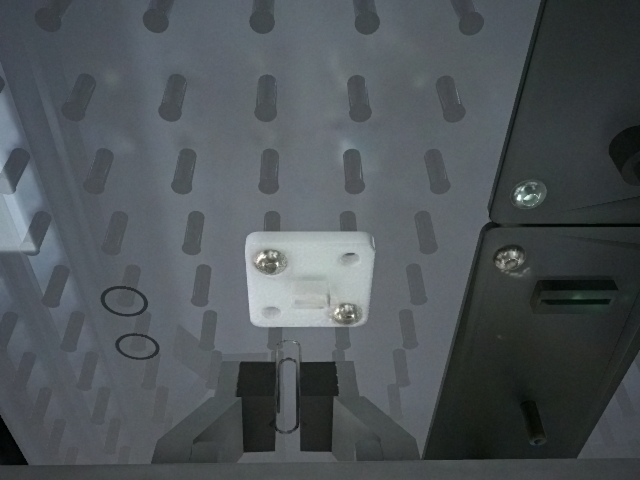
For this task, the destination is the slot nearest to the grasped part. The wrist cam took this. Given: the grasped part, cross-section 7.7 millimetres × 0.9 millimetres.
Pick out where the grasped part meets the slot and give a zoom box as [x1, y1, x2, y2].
[120, 220, 320, 420]
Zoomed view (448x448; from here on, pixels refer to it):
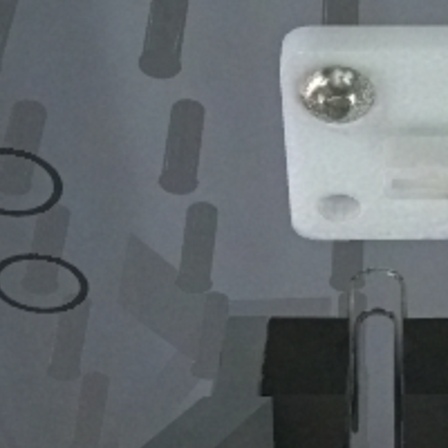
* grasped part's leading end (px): (377, 267)
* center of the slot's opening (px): (427, 184)
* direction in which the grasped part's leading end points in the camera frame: [-0.04, -0.56, 0.82]
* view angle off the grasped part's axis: 43 degrees
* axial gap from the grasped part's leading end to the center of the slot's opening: 16.3 mm
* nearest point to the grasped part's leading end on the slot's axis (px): (429, 277)
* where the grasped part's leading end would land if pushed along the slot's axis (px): (378, 174)
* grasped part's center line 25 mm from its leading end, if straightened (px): (375, 434)
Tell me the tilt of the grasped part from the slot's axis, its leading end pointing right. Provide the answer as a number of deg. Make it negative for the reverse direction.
0
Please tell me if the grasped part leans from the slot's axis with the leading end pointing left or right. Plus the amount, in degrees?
0 degrees
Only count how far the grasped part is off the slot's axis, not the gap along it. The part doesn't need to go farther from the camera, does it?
Yes, it does.
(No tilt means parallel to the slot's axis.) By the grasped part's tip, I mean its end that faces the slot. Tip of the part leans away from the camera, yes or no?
Yes
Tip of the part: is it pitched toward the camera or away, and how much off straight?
Away, 9°
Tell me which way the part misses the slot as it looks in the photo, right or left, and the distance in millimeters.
Left, 6.9 millimeters
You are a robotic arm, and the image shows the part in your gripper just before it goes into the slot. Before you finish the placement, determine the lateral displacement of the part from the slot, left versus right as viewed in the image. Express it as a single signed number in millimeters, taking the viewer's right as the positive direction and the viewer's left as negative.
-6.9 mm
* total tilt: 9 degrees
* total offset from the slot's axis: 7.2 mm
